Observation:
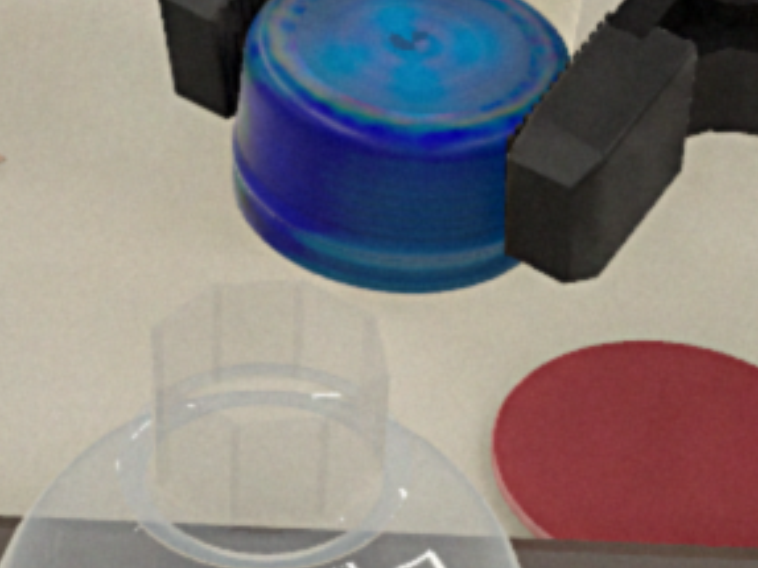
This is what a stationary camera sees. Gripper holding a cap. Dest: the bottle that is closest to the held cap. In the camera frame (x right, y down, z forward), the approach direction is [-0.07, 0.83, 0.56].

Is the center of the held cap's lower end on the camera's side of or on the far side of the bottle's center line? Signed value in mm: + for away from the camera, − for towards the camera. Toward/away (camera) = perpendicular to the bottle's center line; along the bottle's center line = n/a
-5

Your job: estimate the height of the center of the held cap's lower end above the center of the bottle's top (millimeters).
25

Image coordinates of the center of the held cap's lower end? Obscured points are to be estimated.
x=393, y=190

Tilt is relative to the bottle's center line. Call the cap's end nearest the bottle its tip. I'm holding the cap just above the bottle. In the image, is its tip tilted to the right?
No

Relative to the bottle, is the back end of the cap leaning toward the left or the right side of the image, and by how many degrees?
Toward the right side, 3 degrees

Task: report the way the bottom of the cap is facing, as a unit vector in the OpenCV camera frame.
[-0.12, 0.79, 0.60]

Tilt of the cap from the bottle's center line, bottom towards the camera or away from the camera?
Away

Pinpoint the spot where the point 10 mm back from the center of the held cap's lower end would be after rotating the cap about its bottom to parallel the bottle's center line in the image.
x=399, y=103

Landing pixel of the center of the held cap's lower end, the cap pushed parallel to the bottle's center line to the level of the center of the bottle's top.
x=379, y=389

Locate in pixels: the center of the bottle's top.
x=268, y=351
